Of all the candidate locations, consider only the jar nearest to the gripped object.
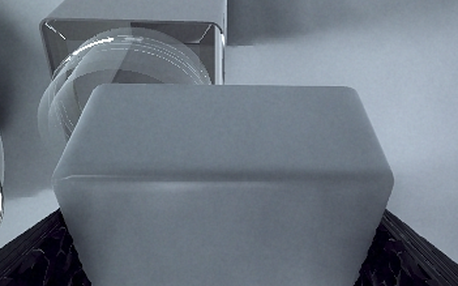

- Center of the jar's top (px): (125, 133)
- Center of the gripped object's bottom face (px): (227, 176)
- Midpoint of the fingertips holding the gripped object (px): (227, 209)
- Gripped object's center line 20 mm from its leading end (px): (225, 249)
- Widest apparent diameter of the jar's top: 174 px
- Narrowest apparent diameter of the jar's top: 131 px
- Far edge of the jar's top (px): (117, 192)
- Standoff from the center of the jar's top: 22.3 mm
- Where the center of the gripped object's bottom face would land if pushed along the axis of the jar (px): (228, 123)
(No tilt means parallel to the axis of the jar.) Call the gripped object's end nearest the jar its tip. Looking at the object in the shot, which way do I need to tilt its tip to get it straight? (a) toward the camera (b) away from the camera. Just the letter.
b
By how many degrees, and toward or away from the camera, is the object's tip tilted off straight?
5 degrees, toward the camera.
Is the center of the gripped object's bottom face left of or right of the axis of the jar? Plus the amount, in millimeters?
Right, 30.2 mm
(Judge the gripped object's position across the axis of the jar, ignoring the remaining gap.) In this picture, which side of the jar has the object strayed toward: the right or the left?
It has strayed toward the right.
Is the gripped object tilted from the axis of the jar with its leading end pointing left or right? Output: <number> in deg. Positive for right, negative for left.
-1
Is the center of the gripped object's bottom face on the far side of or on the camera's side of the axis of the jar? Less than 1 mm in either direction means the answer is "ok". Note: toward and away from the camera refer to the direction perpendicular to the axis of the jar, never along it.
Camera's side
